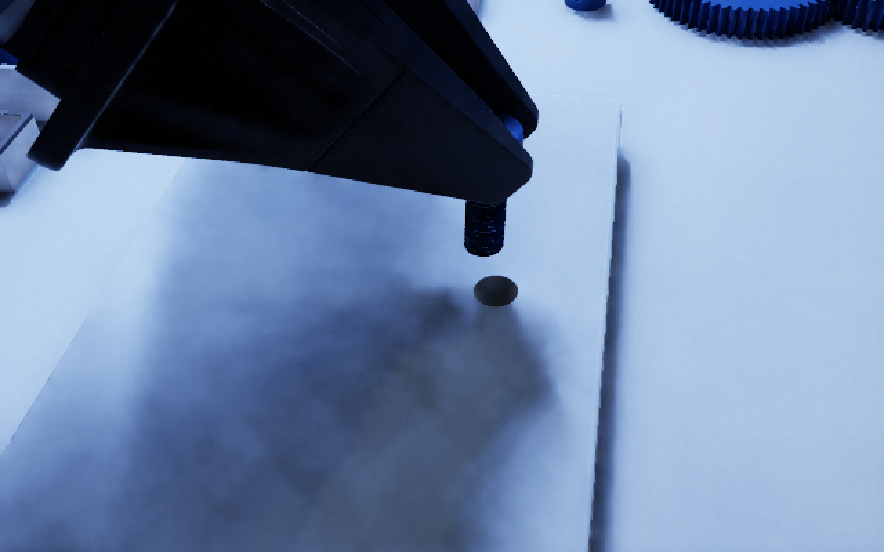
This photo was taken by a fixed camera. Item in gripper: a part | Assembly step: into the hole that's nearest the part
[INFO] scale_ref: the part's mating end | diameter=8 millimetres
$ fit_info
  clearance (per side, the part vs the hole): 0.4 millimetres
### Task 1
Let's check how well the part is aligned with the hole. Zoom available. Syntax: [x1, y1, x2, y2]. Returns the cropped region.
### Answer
[400, 180, 570, 350]
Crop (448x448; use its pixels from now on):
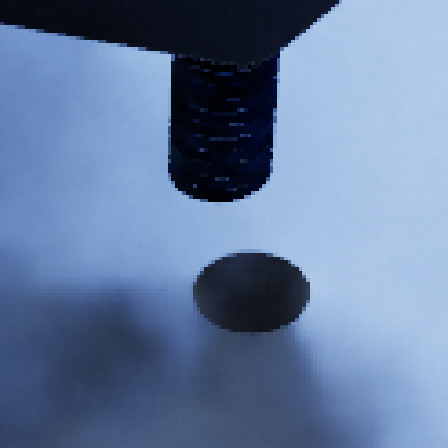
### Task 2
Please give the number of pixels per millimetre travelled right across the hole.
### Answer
12.8
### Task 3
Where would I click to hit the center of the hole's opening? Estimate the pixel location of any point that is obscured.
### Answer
(251, 291)
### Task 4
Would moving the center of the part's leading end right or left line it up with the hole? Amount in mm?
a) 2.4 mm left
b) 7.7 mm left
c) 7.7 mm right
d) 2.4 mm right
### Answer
d
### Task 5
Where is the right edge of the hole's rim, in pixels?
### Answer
(309, 290)
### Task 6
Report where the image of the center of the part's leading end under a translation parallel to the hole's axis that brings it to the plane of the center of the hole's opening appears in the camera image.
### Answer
(220, 250)
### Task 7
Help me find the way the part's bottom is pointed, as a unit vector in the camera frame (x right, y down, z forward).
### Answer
[-0.01, 0.72, 0.69]
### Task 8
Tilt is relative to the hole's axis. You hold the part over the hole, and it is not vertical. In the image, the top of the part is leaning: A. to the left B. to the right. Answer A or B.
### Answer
B
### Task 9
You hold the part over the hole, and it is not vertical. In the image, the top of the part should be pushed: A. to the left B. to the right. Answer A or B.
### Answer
A
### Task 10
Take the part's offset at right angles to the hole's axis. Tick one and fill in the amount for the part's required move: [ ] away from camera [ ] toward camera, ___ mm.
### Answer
Toward camera, 4.7 mm
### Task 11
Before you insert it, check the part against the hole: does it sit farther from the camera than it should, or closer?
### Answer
Farther
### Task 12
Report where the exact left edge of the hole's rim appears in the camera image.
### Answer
(193, 291)
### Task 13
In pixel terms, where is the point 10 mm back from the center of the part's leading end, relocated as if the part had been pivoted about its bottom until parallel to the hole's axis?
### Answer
(218, 71)
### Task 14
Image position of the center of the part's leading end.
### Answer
(219, 170)
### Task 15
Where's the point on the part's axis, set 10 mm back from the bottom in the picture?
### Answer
(224, 71)
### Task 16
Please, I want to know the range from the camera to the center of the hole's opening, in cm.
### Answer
19.3 cm
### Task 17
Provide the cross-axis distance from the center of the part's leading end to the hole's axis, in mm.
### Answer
5.3 mm
